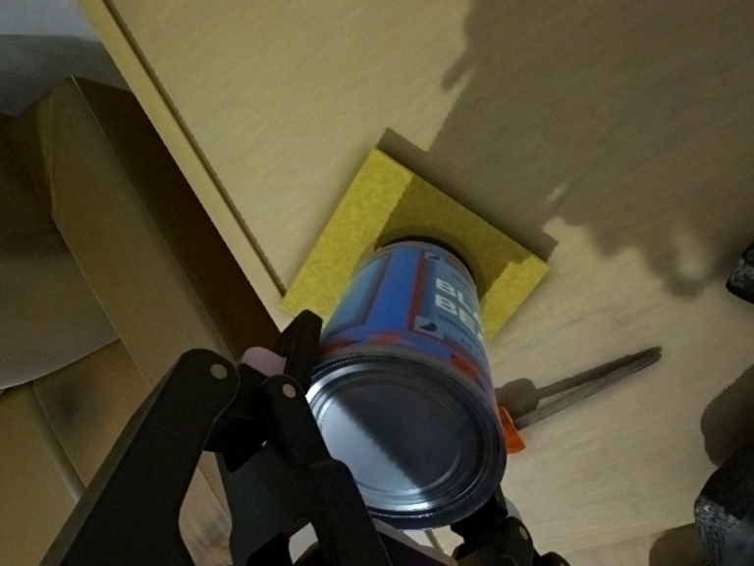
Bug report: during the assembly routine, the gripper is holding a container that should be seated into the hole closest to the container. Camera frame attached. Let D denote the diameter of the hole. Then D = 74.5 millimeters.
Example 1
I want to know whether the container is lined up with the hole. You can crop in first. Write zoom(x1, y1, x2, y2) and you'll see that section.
zoom(260, 150, 660, 550)
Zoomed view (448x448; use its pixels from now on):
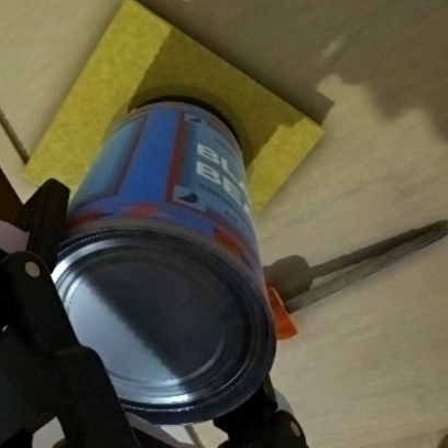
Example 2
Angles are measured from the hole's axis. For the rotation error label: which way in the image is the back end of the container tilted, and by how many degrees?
Right, 5°
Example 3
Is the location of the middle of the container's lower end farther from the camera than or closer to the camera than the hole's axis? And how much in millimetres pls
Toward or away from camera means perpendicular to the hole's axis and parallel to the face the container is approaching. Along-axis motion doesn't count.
Closer, 0.3 mm
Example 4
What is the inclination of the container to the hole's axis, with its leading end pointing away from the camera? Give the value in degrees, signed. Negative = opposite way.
-9
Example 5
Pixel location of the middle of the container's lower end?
[170, 169]
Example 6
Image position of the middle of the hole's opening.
[174, 160]
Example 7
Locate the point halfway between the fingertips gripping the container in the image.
[140, 246]
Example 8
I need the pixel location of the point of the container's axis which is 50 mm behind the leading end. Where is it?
[161, 219]
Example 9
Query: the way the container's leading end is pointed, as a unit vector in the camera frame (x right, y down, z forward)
[0.16, -0.38, 0.91]
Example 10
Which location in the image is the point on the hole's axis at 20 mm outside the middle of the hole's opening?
[171, 170]
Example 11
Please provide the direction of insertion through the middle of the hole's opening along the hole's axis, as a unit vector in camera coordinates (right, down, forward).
[0.19, -0.22, 0.96]
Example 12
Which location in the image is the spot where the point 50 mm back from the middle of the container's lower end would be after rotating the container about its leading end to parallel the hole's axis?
[158, 201]
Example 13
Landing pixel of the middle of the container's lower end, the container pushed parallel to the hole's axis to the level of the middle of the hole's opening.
[174, 160]
